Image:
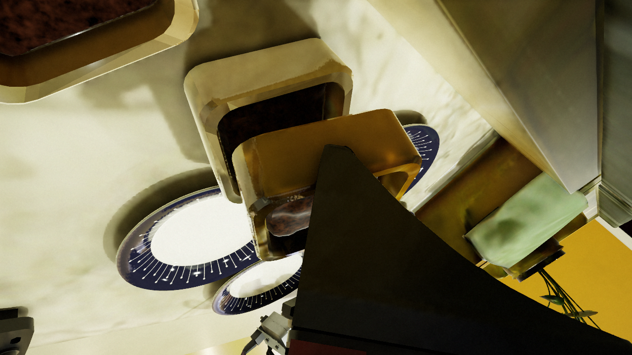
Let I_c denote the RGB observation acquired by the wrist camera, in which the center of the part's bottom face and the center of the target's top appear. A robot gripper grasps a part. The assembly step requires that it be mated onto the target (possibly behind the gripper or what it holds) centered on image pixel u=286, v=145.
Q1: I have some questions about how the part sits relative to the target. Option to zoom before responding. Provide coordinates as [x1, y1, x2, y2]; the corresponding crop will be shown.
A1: [180, 30, 470, 320]
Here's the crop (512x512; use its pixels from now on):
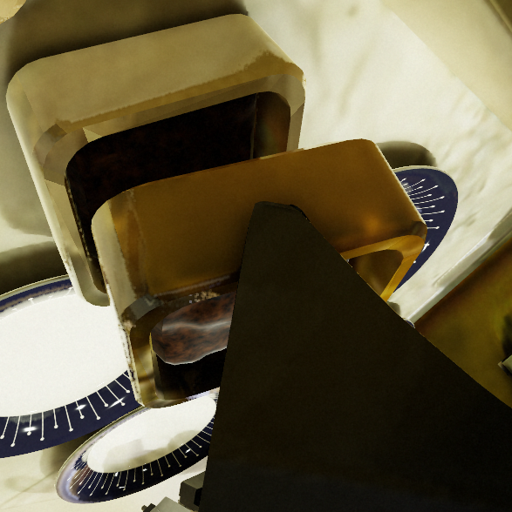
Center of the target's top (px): (188, 203)
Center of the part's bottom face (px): (231, 239)
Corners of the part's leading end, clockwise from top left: (91, 191), (374, 128), (317, 269), (121, 324)
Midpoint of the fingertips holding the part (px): (299, 231)
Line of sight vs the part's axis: 61°
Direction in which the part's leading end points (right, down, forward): [-0.34, -0.82, 0.46]
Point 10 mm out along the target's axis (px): (200, 222)
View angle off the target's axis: 50°
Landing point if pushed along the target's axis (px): (211, 209)

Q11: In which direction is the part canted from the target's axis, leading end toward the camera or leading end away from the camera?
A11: Toward

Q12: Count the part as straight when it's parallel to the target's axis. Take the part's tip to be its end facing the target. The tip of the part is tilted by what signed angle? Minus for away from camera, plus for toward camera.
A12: +5°

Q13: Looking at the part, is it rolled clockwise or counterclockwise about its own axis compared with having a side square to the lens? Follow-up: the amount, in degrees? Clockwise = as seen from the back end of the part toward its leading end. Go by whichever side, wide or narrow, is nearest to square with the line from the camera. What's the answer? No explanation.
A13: Clockwise, 16°

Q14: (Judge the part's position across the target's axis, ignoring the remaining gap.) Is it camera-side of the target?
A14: No.

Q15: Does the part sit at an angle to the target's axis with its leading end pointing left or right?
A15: Right

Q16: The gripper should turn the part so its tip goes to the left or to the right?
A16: So the tip goes to the left.

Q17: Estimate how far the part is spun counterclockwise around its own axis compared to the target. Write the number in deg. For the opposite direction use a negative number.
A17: 0

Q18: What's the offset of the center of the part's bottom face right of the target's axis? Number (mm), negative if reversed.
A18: 6

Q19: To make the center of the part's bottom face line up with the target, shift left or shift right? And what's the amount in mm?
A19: Left, 6 mm
